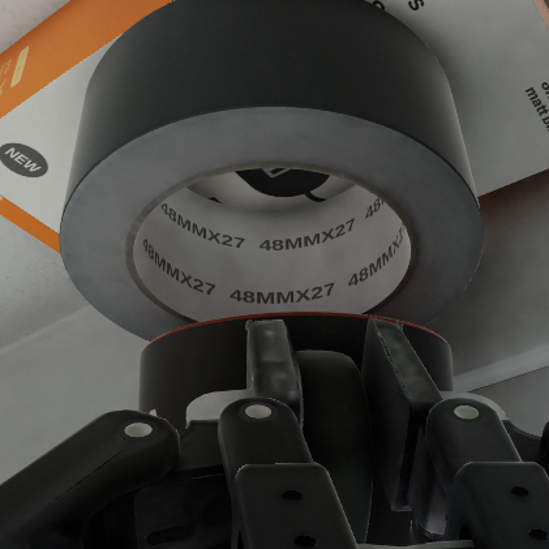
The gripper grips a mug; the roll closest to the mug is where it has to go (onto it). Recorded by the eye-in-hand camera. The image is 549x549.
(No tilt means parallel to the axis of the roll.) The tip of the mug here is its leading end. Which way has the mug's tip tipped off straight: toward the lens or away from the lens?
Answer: Toward the lens, by 14.4°.
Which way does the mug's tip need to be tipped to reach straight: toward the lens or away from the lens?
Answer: Away from the lens, by 14.4°.
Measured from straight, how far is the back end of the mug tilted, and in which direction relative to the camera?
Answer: 14.4°, away from the camera
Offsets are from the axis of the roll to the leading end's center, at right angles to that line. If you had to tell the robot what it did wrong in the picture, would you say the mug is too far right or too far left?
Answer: I'd say it's too far right.
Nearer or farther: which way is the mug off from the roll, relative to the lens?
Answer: Farther
